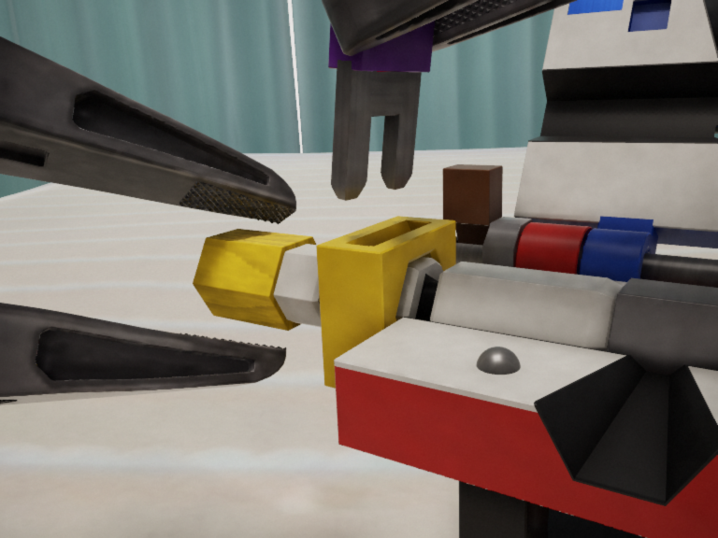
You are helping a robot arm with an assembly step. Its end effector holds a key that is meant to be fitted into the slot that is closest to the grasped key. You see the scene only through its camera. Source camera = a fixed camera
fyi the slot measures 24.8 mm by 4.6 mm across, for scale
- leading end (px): (372, 193)
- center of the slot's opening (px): (391, 232)
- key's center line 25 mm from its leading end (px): (381, 68)
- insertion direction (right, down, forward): [0.04, 0.96, 0.26]
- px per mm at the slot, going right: 4.8
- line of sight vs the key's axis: 78 deg
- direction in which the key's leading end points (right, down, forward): [-0.06, 0.95, 0.31]
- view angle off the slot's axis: 78 deg
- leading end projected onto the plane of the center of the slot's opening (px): (374, 230)
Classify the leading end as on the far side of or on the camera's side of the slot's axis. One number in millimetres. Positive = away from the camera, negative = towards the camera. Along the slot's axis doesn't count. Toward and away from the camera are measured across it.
2.3
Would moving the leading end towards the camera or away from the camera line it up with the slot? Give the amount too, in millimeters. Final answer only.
towards, 2.3 mm
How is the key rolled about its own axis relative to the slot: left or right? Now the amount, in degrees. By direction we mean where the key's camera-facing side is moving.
left, 4 deg
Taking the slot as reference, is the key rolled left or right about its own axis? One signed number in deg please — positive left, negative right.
4
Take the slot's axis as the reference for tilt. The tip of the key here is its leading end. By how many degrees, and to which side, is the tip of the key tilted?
6° to the left
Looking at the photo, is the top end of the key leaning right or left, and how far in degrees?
Right, 6°
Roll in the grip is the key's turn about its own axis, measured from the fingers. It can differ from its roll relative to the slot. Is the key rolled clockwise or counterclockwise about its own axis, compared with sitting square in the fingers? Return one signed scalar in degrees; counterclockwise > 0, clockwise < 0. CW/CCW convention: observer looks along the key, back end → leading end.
-6
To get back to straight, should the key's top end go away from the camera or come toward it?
Away
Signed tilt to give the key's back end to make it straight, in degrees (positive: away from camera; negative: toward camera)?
+3°
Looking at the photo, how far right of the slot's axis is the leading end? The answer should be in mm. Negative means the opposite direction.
-3.6
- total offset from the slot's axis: 4.3 mm
